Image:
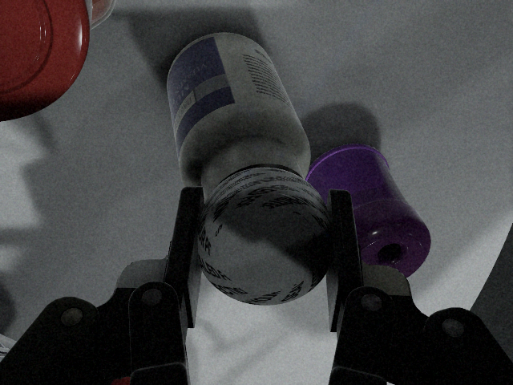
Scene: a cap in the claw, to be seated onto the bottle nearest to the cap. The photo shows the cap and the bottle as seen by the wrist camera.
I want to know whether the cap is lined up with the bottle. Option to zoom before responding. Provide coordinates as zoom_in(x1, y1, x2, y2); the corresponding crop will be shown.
zoom_in(140, 70, 350, 280)
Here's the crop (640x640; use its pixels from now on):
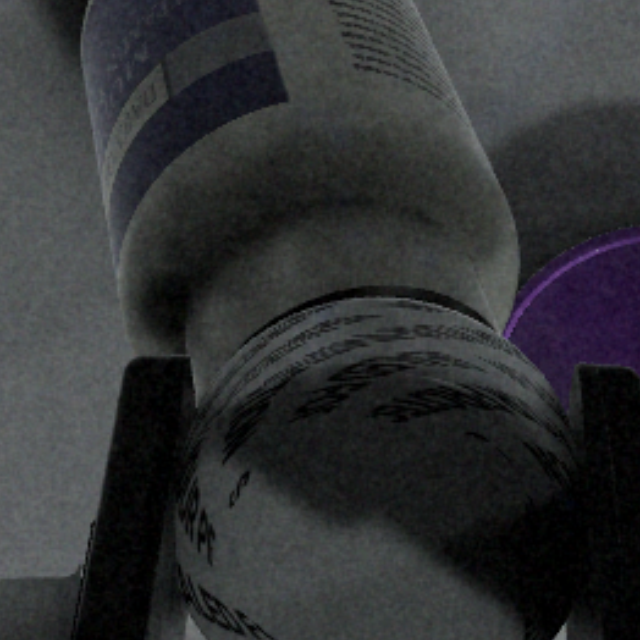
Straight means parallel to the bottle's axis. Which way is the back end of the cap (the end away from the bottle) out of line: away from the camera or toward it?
Toward it
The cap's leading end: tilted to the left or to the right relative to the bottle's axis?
right
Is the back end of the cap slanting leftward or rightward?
It slants leftward.
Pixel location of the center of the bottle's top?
(361, 412)
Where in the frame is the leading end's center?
(380, 466)
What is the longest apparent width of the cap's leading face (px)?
382 px
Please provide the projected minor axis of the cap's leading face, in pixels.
331 px
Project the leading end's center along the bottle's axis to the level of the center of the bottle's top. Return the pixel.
(364, 413)
